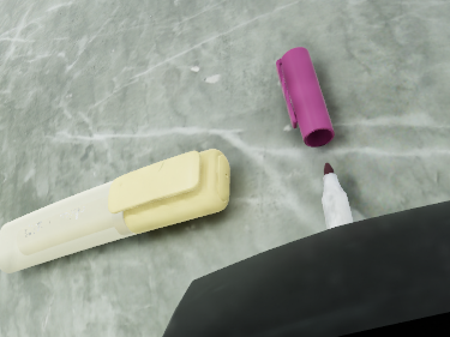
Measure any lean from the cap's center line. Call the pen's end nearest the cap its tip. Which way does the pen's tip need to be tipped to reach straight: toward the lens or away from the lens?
Toward the lens, by 3°.
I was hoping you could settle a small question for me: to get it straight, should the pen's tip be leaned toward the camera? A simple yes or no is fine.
Yes
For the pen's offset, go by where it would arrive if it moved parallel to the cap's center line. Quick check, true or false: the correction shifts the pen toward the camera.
False
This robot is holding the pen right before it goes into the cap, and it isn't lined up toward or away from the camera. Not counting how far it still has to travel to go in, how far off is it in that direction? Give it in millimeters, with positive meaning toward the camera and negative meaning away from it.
+3 mm
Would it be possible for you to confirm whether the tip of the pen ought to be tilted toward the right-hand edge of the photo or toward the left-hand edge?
It ought to be tilted toward the left-hand edge.
